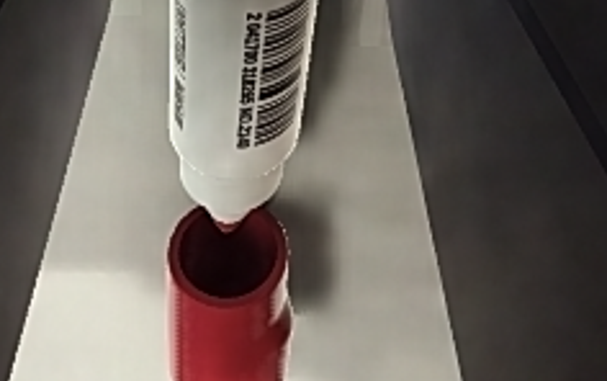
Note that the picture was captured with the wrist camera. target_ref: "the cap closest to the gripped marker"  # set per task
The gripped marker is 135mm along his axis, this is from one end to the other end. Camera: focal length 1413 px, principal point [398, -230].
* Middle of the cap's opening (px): [228, 251]
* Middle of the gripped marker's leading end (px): [226, 227]
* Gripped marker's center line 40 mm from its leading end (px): [241, 37]
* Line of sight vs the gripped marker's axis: 28 degrees
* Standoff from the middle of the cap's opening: 2 mm
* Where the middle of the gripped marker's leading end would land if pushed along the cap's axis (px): [226, 234]

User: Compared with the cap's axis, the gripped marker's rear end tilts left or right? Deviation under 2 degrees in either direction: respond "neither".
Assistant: neither

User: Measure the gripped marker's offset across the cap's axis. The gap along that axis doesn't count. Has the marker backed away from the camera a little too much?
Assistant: Yes

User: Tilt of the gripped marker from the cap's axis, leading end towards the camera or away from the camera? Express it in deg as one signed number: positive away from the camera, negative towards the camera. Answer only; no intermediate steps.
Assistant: 1
